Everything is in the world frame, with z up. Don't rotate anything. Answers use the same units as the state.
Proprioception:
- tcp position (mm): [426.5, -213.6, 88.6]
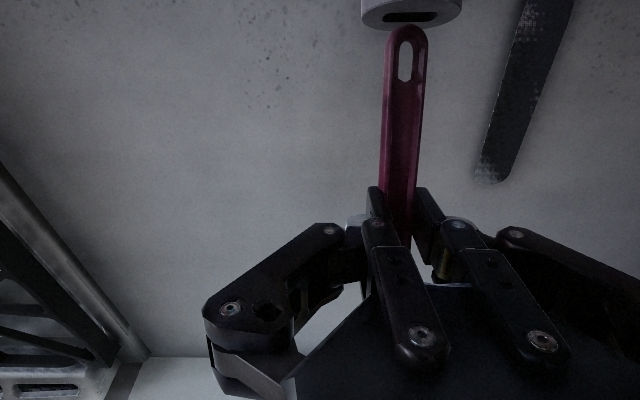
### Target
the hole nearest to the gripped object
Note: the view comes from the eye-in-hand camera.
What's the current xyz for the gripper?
[426.5, -213.6, 88.6]
